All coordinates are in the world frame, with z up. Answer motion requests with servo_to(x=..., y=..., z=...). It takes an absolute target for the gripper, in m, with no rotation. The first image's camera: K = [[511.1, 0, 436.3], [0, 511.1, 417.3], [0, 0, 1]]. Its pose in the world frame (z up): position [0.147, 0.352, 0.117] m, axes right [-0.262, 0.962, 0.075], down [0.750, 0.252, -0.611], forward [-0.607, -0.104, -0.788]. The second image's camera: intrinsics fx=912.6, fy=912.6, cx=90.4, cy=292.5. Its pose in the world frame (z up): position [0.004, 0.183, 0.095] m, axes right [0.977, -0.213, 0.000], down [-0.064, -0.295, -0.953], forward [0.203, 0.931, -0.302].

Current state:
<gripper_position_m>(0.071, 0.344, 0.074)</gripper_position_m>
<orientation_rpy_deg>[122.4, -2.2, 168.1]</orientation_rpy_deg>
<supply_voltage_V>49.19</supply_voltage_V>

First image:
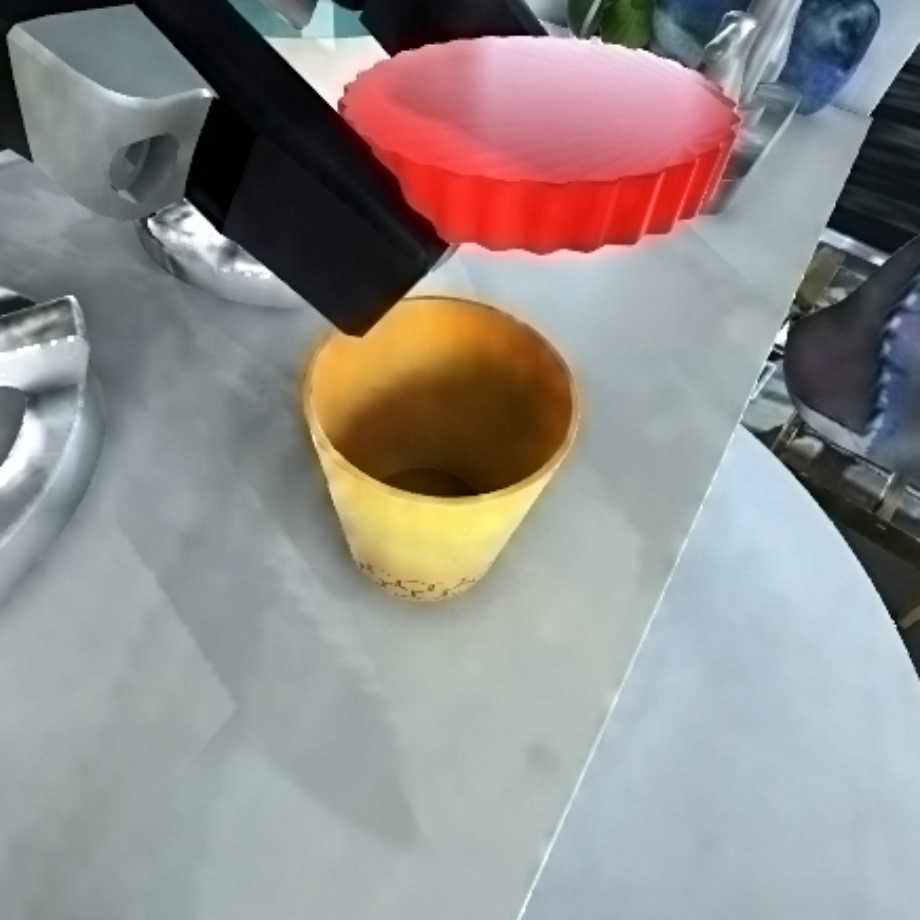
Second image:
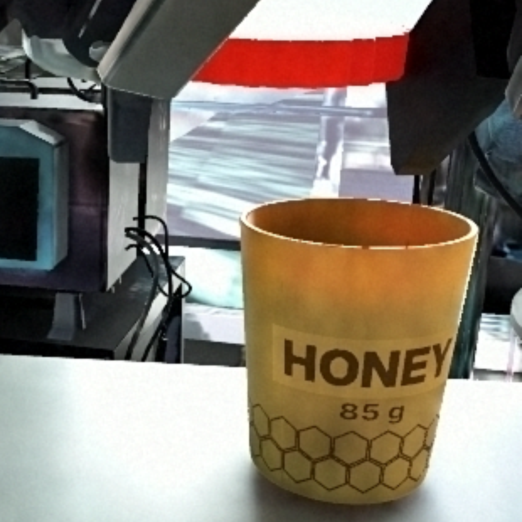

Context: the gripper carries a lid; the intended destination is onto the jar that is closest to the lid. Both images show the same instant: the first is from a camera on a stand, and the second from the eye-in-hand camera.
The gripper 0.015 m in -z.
servo_to(x=0.071, y=0.344, z=0.059)
